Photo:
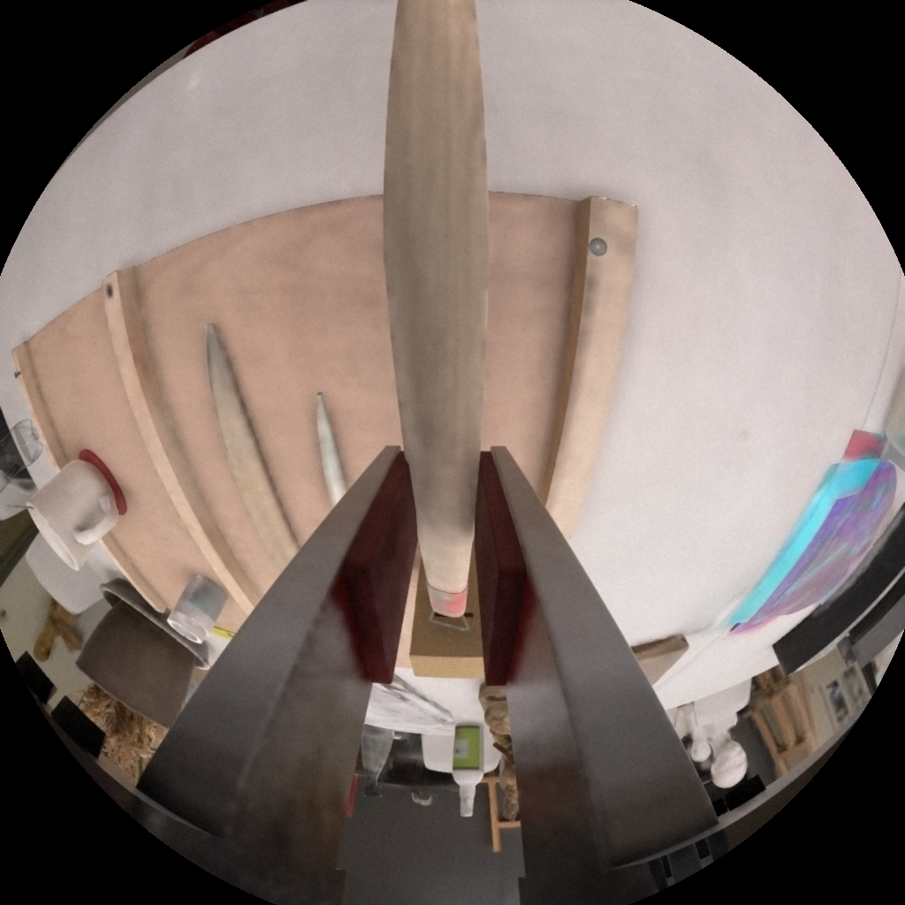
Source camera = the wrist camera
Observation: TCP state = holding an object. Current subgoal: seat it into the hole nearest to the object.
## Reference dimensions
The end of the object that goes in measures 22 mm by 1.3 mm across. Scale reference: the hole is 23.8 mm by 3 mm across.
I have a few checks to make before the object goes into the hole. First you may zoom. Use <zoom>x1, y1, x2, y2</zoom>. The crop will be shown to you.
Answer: <zoom>370, 460, 580, 670</zoom>
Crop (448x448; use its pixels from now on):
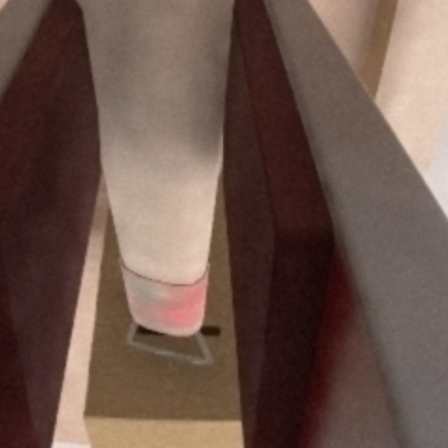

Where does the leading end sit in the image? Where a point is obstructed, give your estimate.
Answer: (169, 354)

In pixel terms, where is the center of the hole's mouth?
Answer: (175, 330)

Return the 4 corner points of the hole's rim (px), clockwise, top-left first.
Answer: (129, 323), (221, 326), (221, 336), (128, 333)

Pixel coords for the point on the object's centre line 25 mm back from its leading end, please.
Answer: (168, 327)

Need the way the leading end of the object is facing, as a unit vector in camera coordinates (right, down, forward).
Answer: [0.00, 0.69, 0.72]

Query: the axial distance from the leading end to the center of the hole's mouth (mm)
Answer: 3

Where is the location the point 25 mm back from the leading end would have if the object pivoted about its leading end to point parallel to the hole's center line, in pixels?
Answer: (169, 303)

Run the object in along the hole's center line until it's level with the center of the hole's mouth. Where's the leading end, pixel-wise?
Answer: (169, 359)

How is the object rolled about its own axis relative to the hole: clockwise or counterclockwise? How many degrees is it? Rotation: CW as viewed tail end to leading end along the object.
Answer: 14 degrees clockwise

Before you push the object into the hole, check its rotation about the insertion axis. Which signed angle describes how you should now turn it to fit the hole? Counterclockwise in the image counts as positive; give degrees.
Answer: +14°

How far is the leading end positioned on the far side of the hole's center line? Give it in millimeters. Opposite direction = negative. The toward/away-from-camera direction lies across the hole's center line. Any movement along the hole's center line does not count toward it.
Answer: -9

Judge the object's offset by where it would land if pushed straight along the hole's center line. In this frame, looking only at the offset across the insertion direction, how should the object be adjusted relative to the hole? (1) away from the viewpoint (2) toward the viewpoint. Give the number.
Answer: 1

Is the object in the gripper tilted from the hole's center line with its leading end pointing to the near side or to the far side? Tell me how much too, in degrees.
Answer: 14 degrees to the far side

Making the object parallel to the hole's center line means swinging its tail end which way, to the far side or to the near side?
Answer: far side

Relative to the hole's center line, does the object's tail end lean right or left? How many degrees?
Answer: 1 degree left
